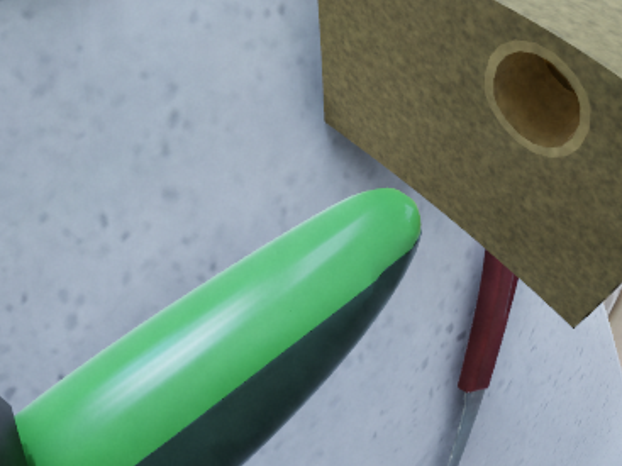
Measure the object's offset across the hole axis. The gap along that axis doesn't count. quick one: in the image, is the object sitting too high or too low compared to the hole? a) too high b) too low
a

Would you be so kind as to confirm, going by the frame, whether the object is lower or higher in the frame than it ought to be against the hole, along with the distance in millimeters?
Higher, 1.9 mm

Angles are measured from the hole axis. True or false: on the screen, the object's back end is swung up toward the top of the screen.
False

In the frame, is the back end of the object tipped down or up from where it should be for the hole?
down
